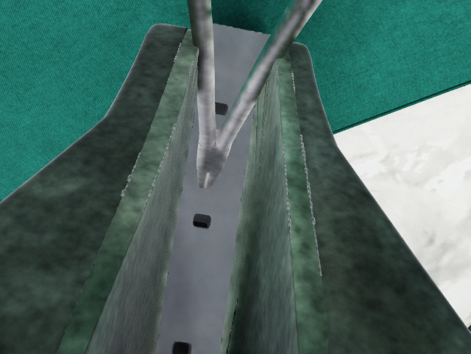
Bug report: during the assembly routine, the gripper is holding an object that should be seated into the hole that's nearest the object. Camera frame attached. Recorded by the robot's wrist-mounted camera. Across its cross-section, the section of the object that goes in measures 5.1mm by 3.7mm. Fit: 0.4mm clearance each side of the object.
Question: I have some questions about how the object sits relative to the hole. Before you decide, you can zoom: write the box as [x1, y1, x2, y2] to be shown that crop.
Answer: [160, 140, 260, 240]
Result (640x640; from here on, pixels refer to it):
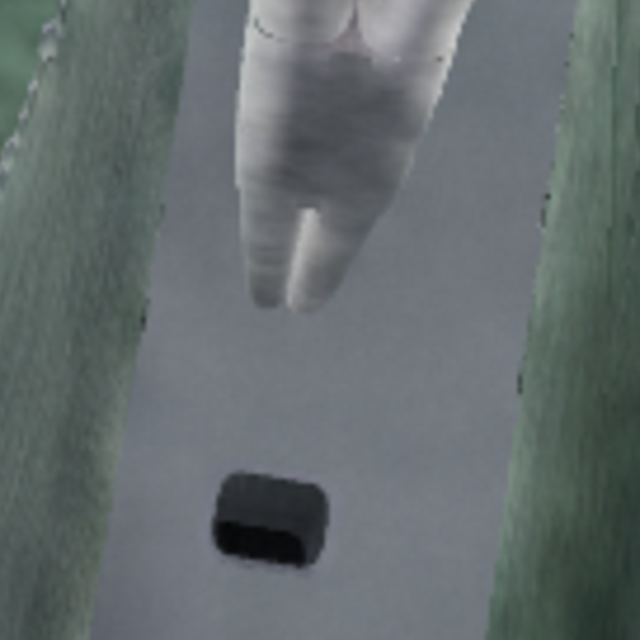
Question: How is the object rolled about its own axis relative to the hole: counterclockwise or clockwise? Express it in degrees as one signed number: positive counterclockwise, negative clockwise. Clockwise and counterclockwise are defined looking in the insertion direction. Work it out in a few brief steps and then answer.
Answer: Across its leading end, its midline runs from [249, 286] to [322, 298]
Matched to the hole, that would run from [249, 286] to [322, 298]
So it's rolled about 0°
=> 0
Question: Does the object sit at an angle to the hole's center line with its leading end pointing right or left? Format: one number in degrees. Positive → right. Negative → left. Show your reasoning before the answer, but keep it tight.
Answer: Leading end at [286, 292]
30 mm back along its center line: [343, 68]
If it were straight, that would be at [366, 65]
The difference has a component of 22.9 px left
At about 27.65 px/mm, that's 22.9 / 27.65 = 0.8 mm
Its tail end leans asin(0.8 / 30) = 2° that way, so its leading end points right
=> +2
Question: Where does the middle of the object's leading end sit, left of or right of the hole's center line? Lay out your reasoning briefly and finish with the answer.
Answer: Leading end at [286, 292], hole at [271, 519]
Gap along the axis ≈ 27.1 mm
Pushed straight in, it lands at [235, 436]
Its miss has a component of 37.2 px left
Scale that way ≈ 19.5 px/mm
Offset = 37.2 / 19.5 = 1.9 mm
=> Left
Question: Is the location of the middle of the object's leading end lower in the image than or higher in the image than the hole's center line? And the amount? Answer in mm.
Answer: 4.3 mm higher
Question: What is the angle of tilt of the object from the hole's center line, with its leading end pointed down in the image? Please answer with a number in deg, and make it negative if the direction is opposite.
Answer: 0
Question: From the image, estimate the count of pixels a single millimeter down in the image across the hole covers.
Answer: 19.3
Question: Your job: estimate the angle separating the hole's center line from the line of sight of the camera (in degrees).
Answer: 13
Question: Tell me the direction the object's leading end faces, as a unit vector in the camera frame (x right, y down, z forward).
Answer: [-0.12, 0.28, 0.95]
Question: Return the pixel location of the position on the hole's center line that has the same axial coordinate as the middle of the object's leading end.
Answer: [328, 388]
